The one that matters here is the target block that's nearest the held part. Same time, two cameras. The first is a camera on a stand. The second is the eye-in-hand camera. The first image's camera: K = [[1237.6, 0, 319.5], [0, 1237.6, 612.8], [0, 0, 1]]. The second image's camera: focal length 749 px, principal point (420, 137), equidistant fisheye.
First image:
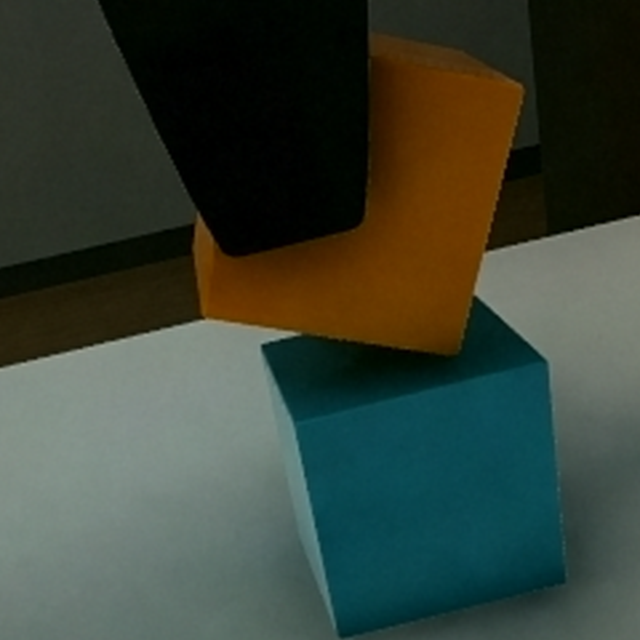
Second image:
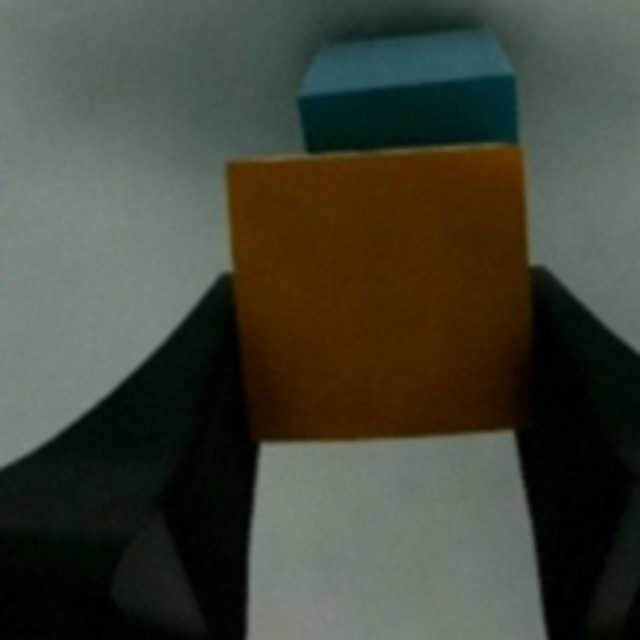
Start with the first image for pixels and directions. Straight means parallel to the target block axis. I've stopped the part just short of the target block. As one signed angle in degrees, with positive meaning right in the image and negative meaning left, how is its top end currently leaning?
21.1°
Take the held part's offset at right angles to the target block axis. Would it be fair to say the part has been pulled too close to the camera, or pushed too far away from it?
pushed
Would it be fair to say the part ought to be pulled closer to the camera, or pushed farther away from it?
pulled
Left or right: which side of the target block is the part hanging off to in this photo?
left
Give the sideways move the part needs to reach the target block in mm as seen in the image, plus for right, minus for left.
+11 mm
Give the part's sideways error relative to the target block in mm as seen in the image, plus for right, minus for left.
-11 mm
